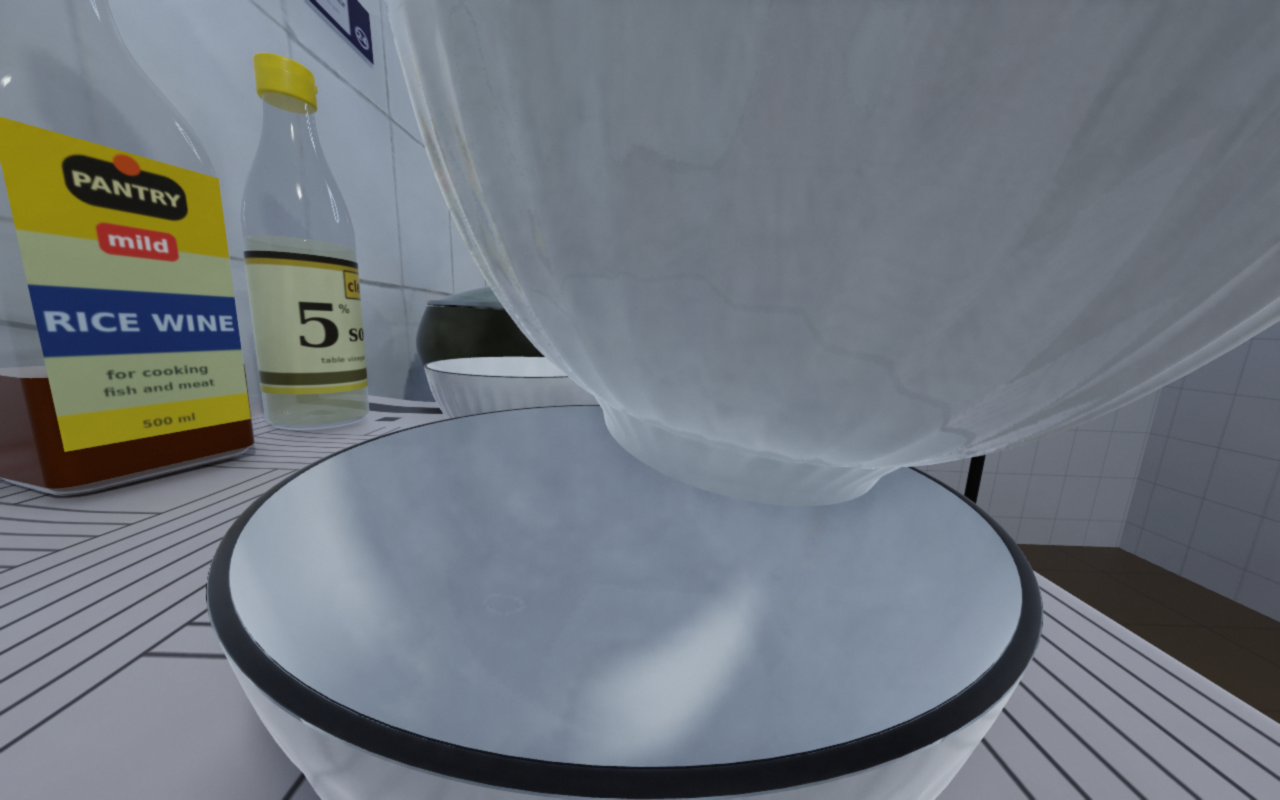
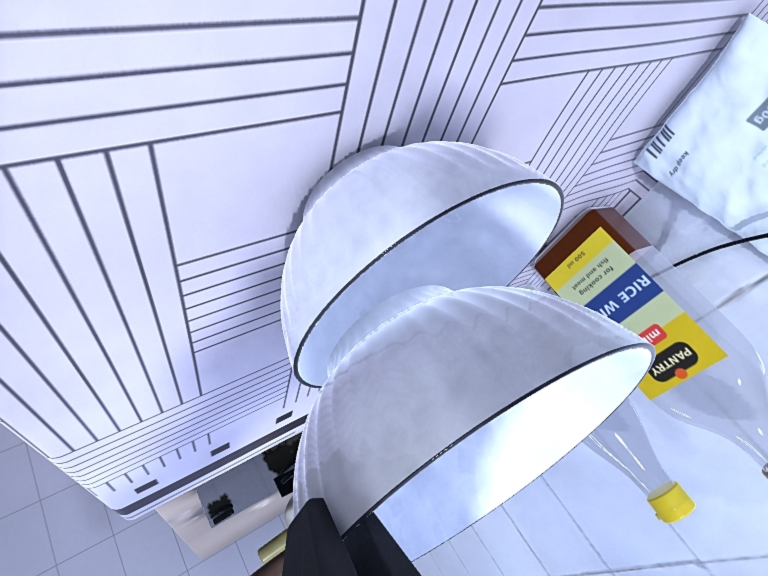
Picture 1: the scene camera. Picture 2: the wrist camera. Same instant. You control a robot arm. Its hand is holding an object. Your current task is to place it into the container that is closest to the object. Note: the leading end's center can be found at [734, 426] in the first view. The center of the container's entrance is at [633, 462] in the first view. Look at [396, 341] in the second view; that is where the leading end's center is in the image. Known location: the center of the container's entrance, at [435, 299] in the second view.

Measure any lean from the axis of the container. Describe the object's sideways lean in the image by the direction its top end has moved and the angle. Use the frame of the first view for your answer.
Right, 6°
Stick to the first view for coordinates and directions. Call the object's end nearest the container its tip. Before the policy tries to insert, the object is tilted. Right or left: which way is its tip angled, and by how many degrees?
Left, 6 degrees
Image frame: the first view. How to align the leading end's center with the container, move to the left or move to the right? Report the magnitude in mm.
Left, 19.7 mm
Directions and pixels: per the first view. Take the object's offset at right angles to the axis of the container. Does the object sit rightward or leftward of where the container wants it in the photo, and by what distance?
Rightward, 19.7 mm
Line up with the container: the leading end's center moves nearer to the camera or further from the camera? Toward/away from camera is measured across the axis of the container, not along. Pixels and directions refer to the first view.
Nearer
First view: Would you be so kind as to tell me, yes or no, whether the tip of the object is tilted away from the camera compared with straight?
Yes
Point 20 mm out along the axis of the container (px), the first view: [637, 360]
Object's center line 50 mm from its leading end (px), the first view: [797, 151]
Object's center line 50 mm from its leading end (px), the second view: [480, 465]
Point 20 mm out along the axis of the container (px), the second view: [466, 342]
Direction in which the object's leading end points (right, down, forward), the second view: [-0.49, -0.67, 0.56]
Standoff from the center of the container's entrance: 6.6 mm
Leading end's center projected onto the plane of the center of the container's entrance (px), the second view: [386, 327]
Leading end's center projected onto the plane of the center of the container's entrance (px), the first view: [731, 456]
